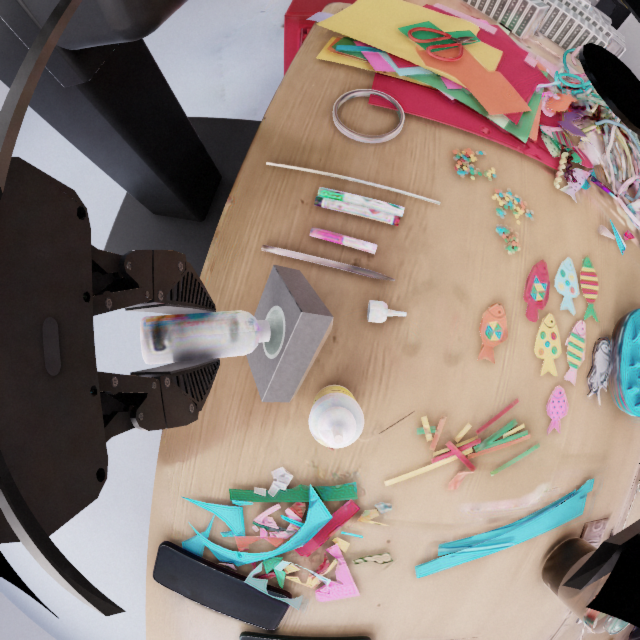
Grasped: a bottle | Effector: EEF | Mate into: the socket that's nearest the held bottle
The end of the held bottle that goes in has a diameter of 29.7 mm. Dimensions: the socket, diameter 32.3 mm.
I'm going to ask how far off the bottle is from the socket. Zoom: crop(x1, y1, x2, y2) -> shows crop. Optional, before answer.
crop(100, 180, 360, 440)
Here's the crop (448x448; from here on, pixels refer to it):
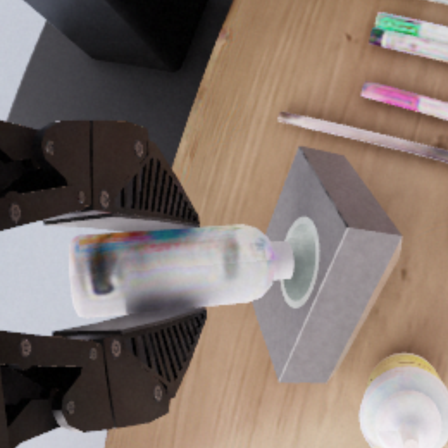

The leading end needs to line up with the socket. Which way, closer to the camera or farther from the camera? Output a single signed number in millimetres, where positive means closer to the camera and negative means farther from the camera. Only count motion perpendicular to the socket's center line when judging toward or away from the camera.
-1.7

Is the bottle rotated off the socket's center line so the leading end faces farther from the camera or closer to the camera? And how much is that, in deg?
5 degrees closer

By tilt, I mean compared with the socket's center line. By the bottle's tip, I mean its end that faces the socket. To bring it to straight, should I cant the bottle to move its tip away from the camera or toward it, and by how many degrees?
Tip away from the camera, 5°
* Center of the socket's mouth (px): (298, 262)
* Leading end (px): (287, 259)
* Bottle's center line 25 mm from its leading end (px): (228, 264)
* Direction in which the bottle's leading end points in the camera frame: [0.88, -0.07, 0.47]
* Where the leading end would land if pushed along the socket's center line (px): (300, 261)
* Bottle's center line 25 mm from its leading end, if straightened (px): (229, 252)
